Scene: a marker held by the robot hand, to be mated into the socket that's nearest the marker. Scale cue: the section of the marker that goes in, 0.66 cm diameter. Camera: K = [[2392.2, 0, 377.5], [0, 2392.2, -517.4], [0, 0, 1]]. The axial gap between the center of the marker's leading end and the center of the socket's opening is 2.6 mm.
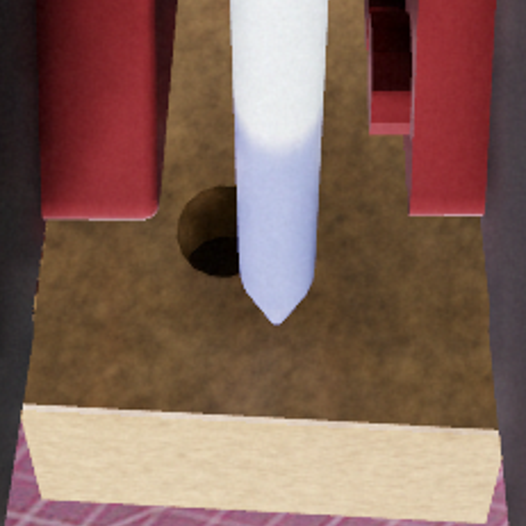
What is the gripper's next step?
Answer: Tilt the marker's rear end 3 degrees away from the camera, pivoting on its leading end. Move the marker 5.1 mm left and 9.7 mm away from the camera. Then push it straight in.

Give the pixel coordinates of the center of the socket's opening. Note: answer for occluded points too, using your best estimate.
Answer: (223, 230)

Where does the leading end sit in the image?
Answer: (276, 315)

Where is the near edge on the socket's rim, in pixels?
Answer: (224, 277)

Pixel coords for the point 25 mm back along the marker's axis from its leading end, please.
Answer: (277, 233)

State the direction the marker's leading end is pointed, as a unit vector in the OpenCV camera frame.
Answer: [-0.04, 0.58, 0.81]

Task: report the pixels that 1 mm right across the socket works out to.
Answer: 10.0

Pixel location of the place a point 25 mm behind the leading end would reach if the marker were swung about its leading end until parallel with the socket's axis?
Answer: (277, 218)

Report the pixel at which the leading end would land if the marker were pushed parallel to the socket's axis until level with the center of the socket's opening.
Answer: (276, 325)
